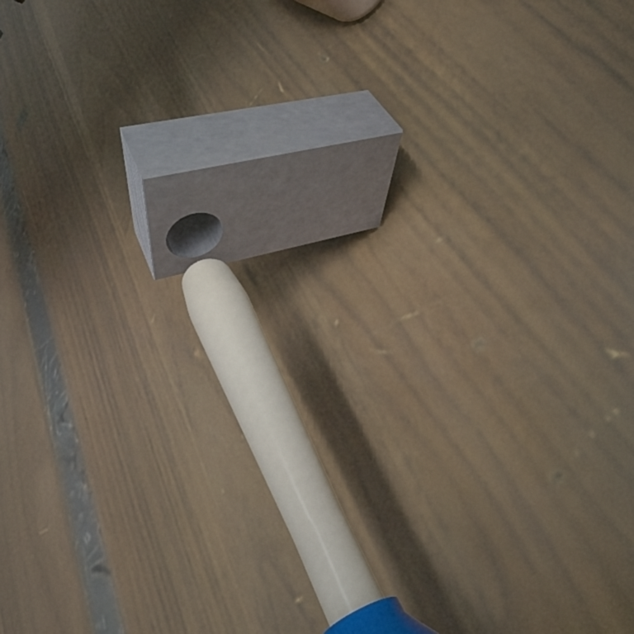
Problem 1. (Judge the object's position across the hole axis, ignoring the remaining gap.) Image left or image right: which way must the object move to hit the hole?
Image right
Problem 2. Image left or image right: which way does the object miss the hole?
Image left
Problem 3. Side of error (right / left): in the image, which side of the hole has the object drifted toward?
Left
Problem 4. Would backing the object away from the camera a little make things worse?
No
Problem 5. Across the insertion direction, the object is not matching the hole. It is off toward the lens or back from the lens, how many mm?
Toward the lens, 3 mm.
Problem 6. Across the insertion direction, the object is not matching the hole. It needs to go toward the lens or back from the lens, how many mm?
Back from the lens, 3 mm.
